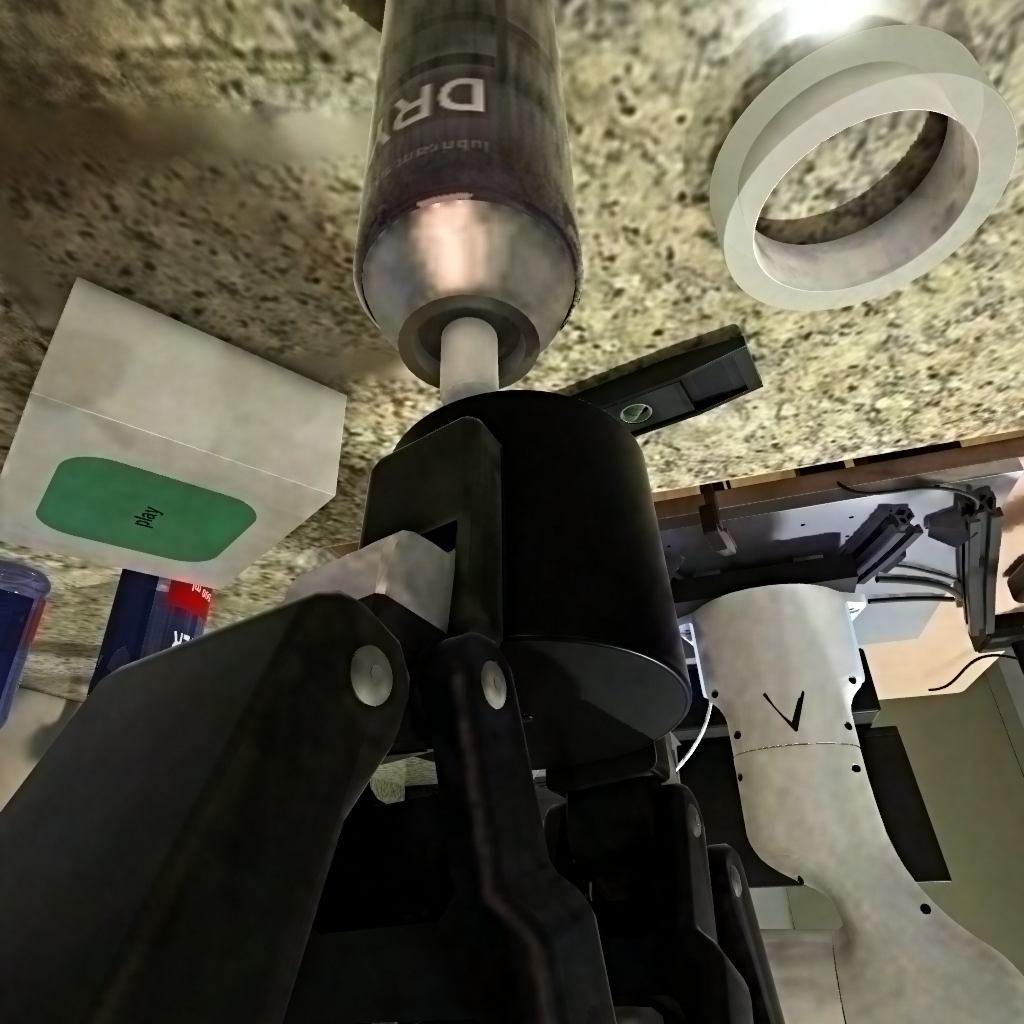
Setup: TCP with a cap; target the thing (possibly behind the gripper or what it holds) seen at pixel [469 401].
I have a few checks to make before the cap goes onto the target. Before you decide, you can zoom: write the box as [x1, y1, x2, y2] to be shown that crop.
[280, 270, 700, 690]
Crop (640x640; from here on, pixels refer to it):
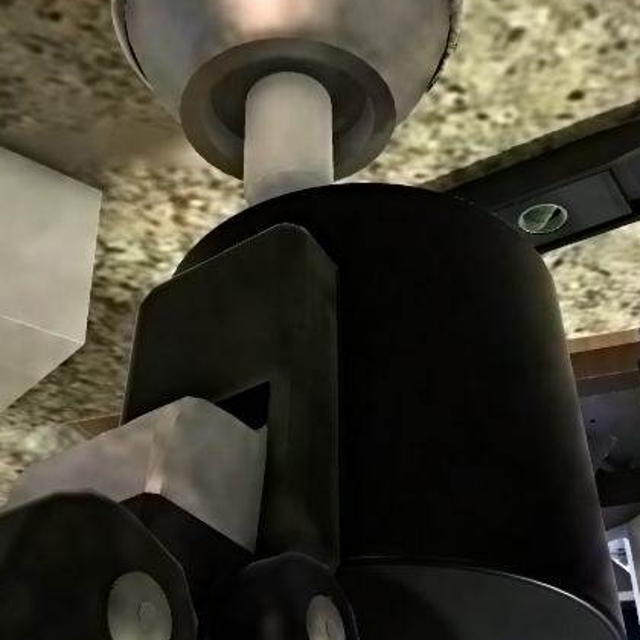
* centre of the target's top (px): (288, 200)
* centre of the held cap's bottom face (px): (360, 333)
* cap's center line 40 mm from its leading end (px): (372, 618)
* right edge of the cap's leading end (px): (555, 330)
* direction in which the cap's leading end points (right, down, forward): [-0.03, -0.78, 0.63]
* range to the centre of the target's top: 13.6 cm
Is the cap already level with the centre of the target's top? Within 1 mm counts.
no
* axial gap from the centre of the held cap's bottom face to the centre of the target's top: 17 mm
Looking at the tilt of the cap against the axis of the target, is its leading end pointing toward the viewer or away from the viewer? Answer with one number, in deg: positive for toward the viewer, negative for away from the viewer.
-10
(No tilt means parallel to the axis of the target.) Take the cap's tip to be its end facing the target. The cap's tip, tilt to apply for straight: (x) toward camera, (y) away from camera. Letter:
x
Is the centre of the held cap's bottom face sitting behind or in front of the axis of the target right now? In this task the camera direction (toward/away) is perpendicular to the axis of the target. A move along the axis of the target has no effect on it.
behind
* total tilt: 10°
